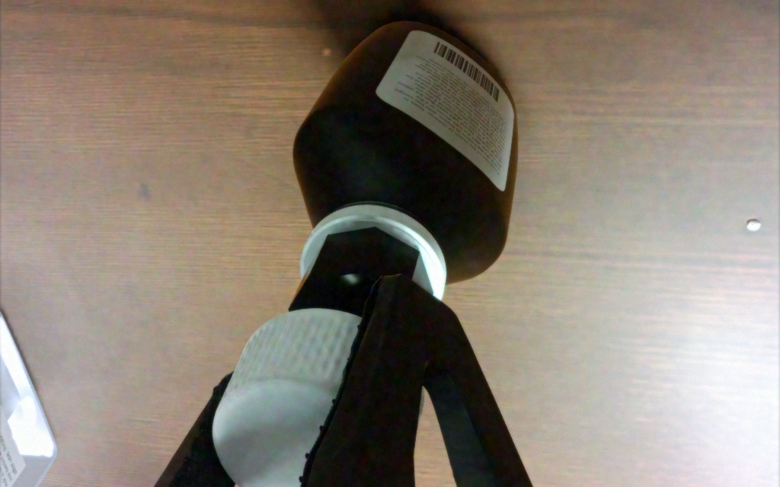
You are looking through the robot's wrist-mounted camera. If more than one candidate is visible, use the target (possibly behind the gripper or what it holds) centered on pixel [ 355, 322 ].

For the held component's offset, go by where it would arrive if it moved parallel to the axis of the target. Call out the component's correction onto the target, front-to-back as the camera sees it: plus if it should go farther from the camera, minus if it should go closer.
+2.8 mm
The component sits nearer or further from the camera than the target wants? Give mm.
Nearer, 2.8 mm.
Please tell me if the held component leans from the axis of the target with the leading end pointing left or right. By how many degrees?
0°
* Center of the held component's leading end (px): [331, 384]
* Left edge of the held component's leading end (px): [242, 353]
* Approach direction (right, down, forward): [0.18, -0.53, 0.83]
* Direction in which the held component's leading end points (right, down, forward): [0.17, -0.52, 0.84]
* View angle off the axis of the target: 40°
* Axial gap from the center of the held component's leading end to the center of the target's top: 20.2 mm
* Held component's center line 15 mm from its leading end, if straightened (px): [307, 451]
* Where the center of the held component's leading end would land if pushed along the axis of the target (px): [358, 310]
